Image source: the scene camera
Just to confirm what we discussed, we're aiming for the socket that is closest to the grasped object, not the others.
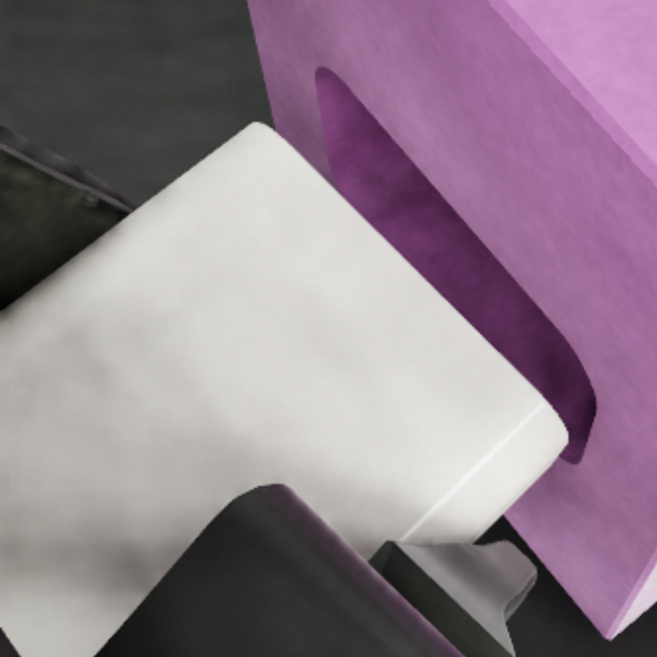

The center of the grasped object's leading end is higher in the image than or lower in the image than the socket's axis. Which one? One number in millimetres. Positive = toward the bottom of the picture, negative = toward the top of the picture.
+0.4

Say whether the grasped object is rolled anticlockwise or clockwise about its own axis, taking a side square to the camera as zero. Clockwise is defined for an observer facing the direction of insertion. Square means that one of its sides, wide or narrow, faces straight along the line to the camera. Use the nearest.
anticlockwise

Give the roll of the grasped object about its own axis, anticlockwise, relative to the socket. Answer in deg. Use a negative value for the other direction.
-9

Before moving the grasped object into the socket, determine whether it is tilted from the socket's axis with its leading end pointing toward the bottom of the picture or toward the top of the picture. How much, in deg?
up, 8°

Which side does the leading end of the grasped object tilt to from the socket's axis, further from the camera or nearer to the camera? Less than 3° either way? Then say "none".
none
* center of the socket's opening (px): [451, 275]
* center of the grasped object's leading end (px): [411, 305]
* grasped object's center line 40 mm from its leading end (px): [95, 576]
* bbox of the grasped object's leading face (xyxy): [247, 99, 579, 472]
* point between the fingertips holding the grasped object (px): [270, 451]
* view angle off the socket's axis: 74°
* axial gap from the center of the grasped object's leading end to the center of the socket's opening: 5.3 mm
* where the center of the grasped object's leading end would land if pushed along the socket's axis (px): [452, 279]
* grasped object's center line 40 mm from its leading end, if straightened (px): [51, 530]
